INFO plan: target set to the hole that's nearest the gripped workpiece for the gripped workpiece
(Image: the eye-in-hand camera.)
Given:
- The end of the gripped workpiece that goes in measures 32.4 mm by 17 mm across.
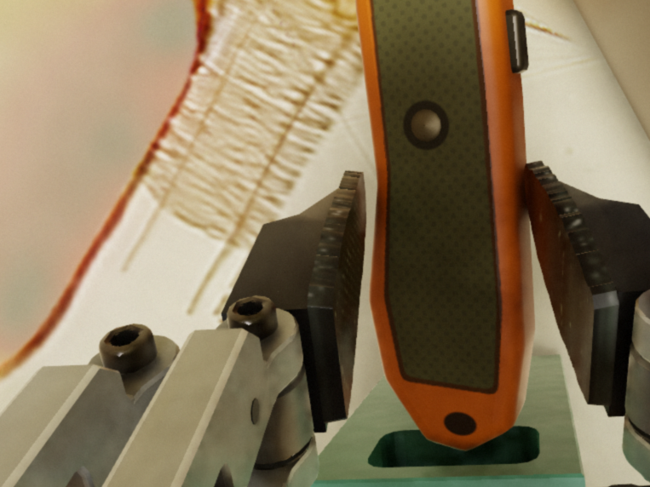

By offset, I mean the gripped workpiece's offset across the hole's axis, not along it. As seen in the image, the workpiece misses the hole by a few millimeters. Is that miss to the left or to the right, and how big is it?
To the right, 2 mm
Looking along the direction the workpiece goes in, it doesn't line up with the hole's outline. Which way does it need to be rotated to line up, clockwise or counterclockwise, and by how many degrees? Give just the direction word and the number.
counterclockwise 13
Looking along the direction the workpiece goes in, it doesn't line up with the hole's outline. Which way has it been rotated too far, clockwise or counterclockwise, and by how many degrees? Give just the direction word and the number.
clockwise 13
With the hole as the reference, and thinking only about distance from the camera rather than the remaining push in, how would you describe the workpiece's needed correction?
Further from the camera
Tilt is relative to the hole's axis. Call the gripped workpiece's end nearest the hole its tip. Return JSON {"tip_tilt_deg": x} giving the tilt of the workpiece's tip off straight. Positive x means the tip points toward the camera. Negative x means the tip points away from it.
{"tip_tilt_deg": -9}
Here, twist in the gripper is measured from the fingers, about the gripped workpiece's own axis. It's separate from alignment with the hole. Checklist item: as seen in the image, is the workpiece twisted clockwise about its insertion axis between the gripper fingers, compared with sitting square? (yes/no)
Yes
